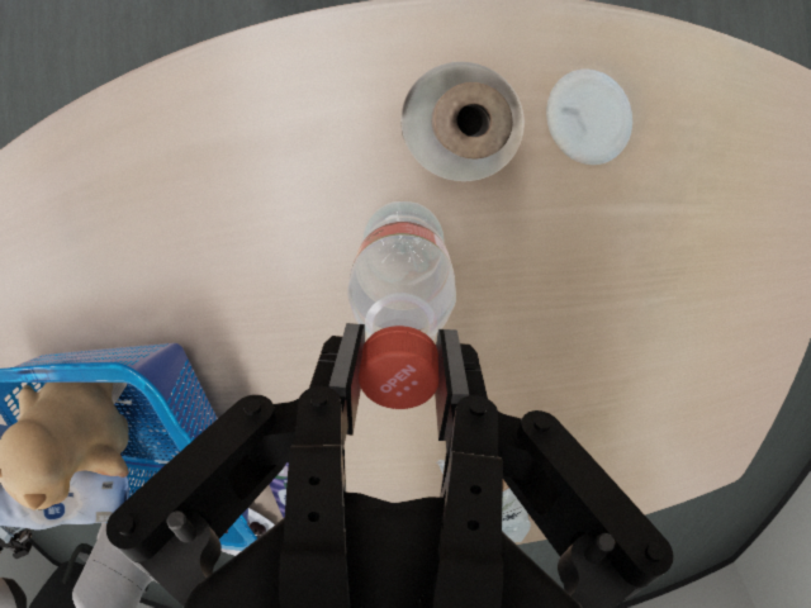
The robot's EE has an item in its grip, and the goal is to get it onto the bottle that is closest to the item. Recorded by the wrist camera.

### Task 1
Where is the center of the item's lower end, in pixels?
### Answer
[399, 356]
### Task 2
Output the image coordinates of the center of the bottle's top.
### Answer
[401, 327]
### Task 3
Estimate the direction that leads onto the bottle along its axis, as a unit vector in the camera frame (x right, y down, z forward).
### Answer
[0.00, -0.45, 0.90]
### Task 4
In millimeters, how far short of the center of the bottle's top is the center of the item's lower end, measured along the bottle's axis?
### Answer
25.4 mm
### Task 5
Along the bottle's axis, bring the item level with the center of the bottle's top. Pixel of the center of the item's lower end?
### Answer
[400, 323]
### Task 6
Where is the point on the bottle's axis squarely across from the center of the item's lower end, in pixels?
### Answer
[400, 360]
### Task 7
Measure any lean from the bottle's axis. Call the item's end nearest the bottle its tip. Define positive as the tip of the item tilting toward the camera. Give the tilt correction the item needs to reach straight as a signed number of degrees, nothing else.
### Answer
-6
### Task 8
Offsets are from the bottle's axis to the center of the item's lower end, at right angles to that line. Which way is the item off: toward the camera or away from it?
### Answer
Toward the camera, 1.9 mm.
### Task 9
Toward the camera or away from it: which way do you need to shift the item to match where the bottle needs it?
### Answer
Away
